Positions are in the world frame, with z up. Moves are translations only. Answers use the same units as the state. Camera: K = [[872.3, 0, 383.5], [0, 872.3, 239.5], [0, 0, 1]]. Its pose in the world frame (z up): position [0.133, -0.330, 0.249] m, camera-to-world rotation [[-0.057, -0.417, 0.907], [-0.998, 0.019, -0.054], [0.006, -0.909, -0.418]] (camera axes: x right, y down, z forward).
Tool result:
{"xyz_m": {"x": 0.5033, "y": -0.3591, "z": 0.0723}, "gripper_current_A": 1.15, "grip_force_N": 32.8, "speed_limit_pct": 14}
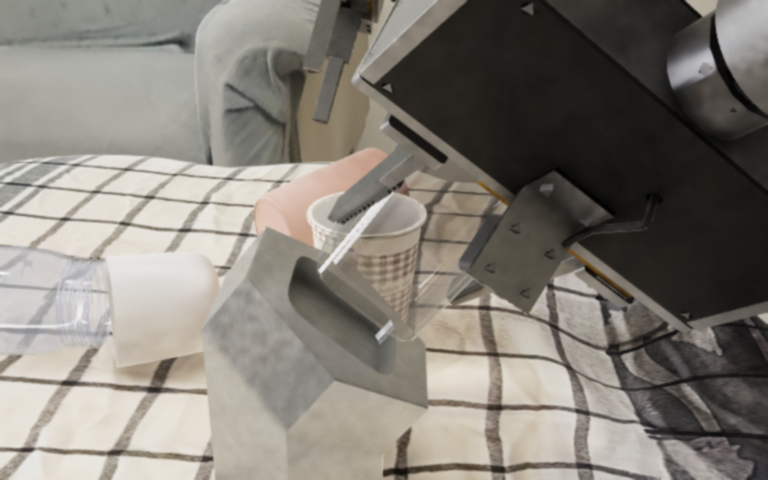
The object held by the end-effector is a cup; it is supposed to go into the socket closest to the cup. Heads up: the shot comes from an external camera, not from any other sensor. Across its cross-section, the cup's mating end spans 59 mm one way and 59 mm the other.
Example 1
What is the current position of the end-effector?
{"x": 0.5033, "y": -0.3591, "z": 0.0723}
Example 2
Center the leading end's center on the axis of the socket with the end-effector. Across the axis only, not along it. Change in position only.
{"x": -0.0007, "y": 0.0002, "z": 0.0002}
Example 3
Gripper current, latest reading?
1.15 A
